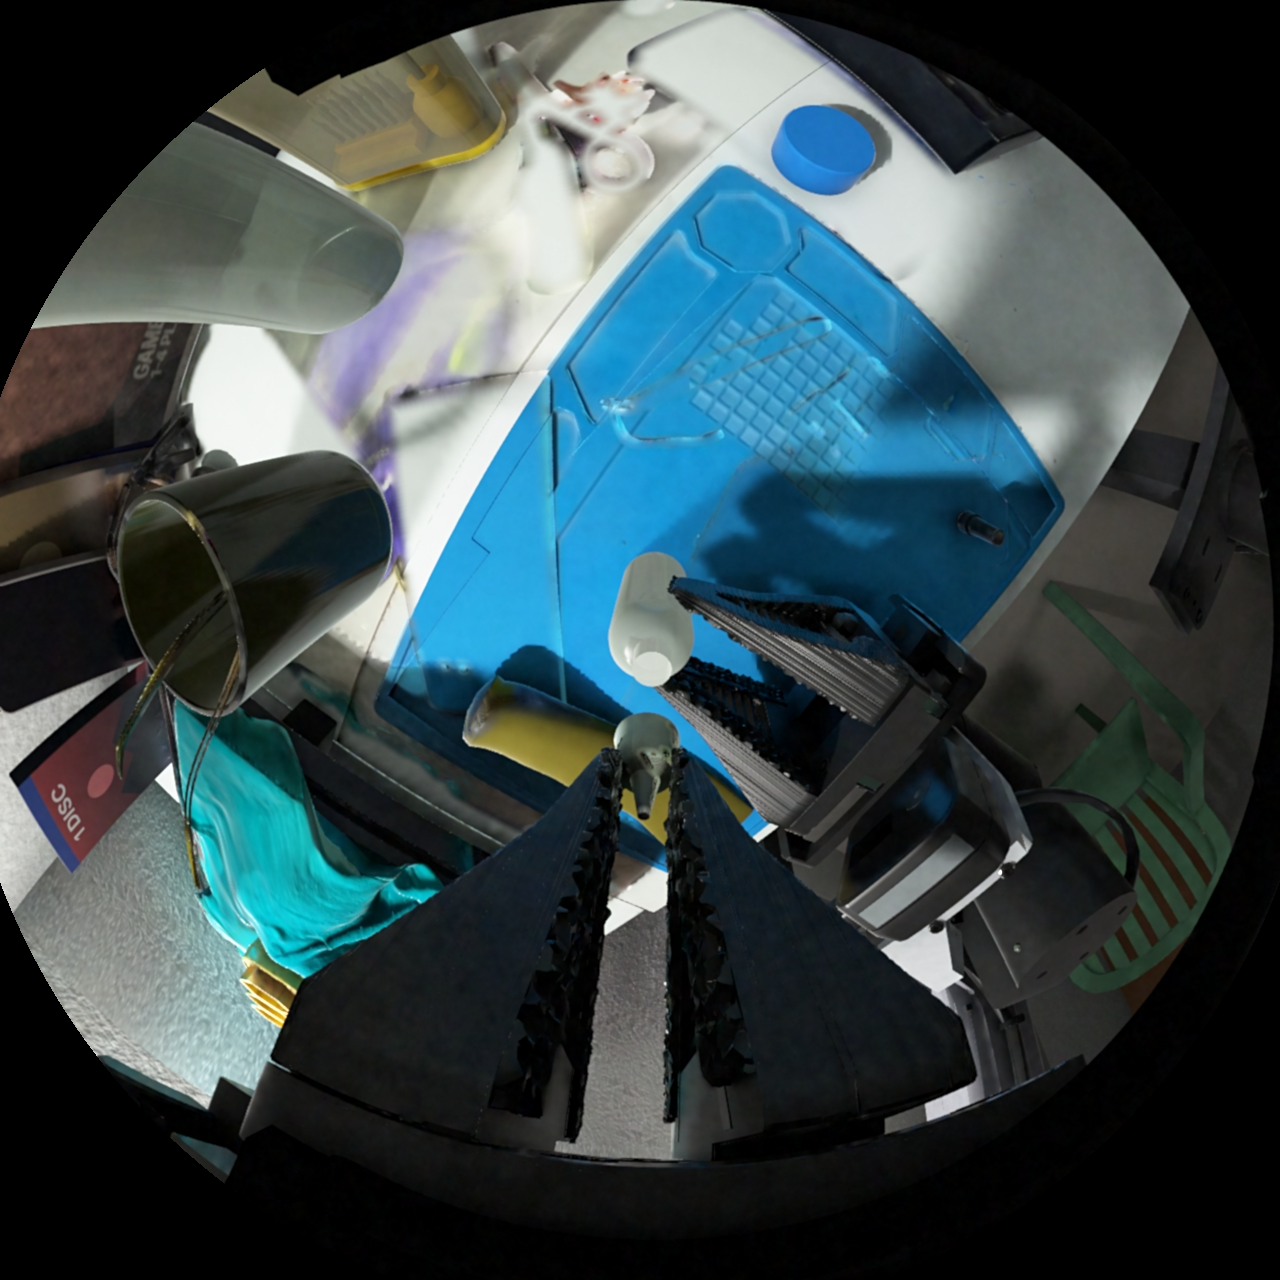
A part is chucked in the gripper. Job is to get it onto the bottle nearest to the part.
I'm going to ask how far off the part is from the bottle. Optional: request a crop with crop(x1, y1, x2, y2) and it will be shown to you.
crop(450, 610, 740, 900)
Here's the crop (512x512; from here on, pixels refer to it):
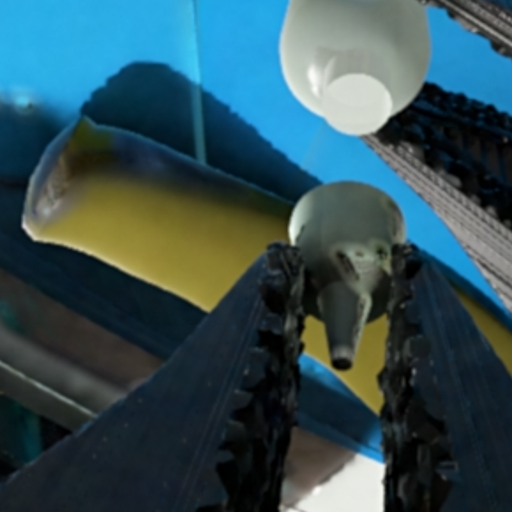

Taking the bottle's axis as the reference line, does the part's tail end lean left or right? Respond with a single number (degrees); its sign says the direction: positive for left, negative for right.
0

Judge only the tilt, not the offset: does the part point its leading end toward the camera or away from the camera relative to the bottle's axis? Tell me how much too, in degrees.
Toward, 1 degree

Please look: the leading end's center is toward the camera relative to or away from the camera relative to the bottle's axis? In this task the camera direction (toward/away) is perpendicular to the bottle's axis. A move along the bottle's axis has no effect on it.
Away

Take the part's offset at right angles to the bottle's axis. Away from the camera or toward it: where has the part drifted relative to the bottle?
Away from it

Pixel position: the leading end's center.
(348, 226)

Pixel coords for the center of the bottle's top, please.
(356, 105)

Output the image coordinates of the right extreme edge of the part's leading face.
(406, 229)

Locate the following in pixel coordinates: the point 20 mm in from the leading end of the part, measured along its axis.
(342, 338)

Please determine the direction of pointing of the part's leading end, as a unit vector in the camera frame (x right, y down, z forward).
[0.05, -0.45, 0.89]

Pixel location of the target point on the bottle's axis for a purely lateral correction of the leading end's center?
(351, 208)

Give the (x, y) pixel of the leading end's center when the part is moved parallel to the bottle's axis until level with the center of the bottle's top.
(354, 121)

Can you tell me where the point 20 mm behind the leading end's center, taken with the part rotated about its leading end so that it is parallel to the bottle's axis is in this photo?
(342, 336)
